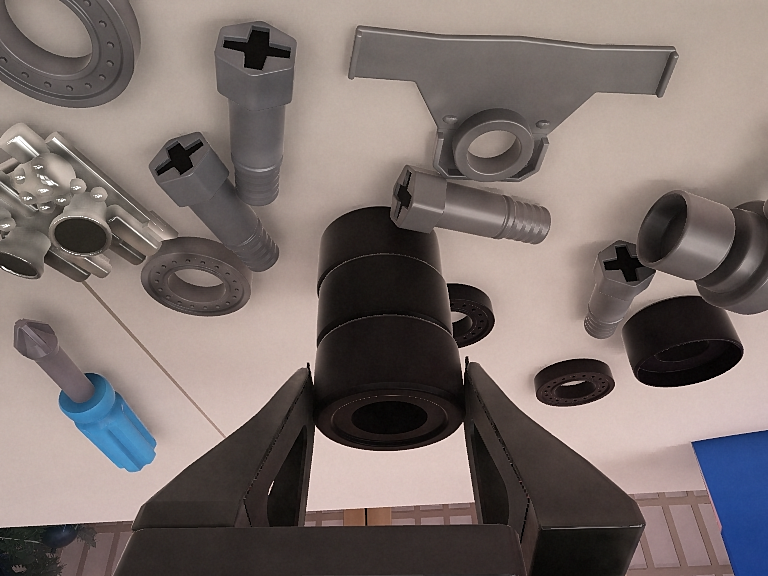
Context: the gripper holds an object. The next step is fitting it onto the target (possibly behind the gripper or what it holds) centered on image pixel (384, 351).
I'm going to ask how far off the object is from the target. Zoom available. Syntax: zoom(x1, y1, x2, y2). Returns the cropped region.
zoom(290, 180, 570, 460)
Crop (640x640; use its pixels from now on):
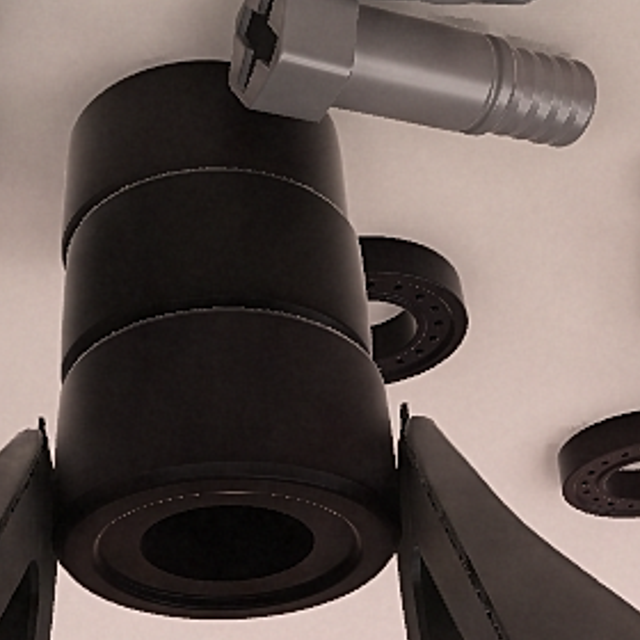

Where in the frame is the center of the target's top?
(216,391)

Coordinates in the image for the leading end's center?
(222,399)

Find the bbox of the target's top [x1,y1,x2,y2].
[65, 305, 371, 461]

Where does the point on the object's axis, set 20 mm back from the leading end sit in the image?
(226,532)

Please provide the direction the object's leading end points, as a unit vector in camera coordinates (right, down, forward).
[-0.02, -0.78, 0.62]

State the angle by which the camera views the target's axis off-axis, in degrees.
60°

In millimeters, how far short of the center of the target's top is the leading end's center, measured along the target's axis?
3 mm

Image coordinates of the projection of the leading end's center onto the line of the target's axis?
(217,412)

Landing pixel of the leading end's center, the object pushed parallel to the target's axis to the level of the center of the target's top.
(221,377)

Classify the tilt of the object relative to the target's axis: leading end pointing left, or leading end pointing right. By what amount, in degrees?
0°

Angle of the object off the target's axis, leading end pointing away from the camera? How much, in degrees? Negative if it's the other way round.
2

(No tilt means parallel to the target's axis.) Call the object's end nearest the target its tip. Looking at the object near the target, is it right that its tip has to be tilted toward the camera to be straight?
Yes

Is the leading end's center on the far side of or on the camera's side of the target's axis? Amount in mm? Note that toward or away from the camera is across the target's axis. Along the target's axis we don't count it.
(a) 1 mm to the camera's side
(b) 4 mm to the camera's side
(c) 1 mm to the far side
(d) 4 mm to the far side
b
